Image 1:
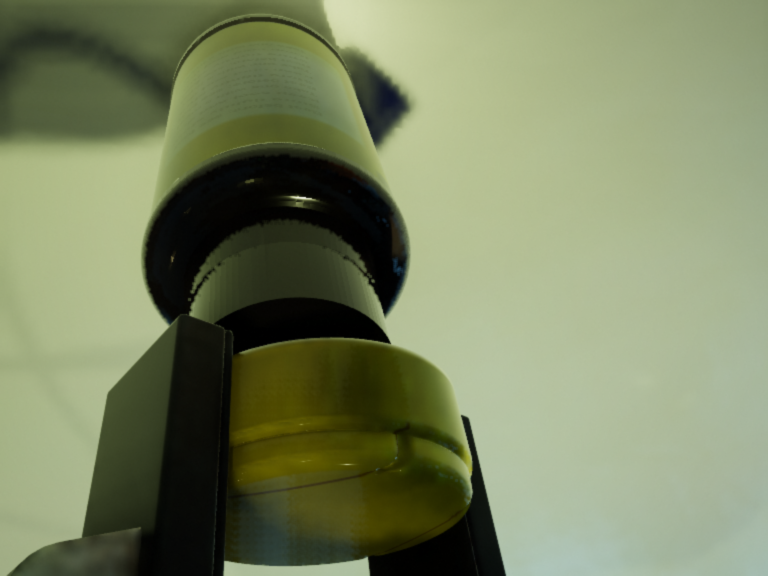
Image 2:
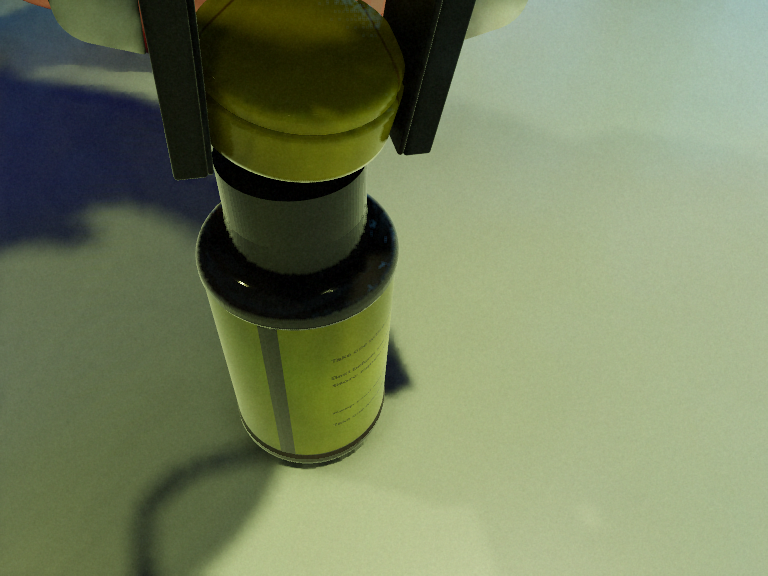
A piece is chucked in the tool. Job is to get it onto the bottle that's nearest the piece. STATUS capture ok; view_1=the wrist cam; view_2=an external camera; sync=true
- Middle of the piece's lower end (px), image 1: (319, 414)
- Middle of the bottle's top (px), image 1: (291, 379)
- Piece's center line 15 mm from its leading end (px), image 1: (323, 517)
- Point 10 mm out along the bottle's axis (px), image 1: (296, 430)
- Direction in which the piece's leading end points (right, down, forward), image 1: [-0.11, -0.78, 0.61]
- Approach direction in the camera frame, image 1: [-0.17, -0.63, 0.76]
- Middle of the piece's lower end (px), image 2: (295, 106)
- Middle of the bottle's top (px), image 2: (291, 149)
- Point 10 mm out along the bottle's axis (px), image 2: (287, 108)
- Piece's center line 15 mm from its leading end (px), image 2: (300, 44)
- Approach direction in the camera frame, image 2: [-0.04, 0.65, 0.76]
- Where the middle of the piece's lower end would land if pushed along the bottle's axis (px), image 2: (298, 140)
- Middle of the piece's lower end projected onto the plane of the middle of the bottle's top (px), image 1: (314, 373)

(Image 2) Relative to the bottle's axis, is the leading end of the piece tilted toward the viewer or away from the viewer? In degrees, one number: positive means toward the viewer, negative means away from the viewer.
-11

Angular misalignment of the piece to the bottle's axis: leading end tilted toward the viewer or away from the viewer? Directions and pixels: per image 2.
Away

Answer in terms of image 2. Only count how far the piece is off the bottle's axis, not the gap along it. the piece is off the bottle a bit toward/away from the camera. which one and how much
away, 3 mm

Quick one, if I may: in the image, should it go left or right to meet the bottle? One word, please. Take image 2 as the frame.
left

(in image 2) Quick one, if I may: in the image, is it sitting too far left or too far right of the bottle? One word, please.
right

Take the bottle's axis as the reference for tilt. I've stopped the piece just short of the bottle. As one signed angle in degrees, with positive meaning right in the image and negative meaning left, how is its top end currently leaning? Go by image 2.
7°

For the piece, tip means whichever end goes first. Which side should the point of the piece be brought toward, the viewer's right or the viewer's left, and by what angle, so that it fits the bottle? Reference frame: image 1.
The viewer's left, 3°
